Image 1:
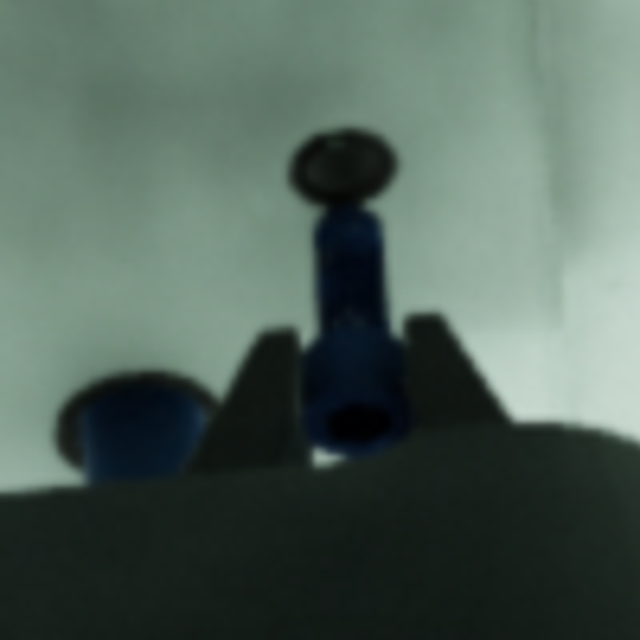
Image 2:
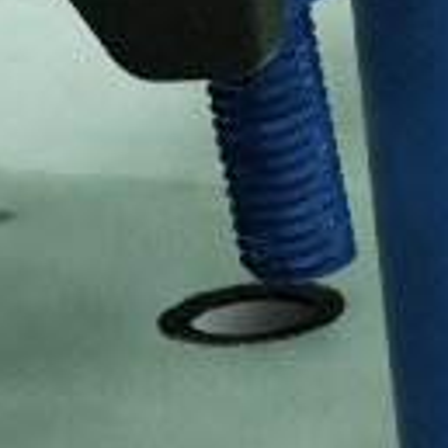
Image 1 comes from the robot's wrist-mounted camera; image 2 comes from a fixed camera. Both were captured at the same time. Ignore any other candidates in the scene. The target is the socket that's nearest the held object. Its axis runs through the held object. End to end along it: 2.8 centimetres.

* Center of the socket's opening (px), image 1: (343, 169)
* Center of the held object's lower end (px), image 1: (347, 226)
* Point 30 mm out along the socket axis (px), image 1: (393, 370)
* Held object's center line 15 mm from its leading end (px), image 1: (353, 326)
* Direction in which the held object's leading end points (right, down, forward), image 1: [0.00, -0.58, 0.81]
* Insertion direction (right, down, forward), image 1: [-0.13, -0.57, 0.81]
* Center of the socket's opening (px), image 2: (252, 312)
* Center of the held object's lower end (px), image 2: (299, 258)
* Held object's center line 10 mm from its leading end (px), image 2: (273, 125)
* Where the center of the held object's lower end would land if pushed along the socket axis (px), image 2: (306, 322)
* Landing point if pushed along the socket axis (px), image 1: (341, 199)
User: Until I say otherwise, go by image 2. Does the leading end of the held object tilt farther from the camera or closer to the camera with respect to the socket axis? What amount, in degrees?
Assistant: 6 deg farther
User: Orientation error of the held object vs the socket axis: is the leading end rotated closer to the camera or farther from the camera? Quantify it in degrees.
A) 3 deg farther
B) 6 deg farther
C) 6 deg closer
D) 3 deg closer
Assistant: B
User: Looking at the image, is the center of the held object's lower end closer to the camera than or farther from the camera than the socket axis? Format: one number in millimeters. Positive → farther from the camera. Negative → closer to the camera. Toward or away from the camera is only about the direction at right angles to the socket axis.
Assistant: -3.2
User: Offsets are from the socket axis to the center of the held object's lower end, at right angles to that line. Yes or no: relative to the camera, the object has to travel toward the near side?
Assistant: No
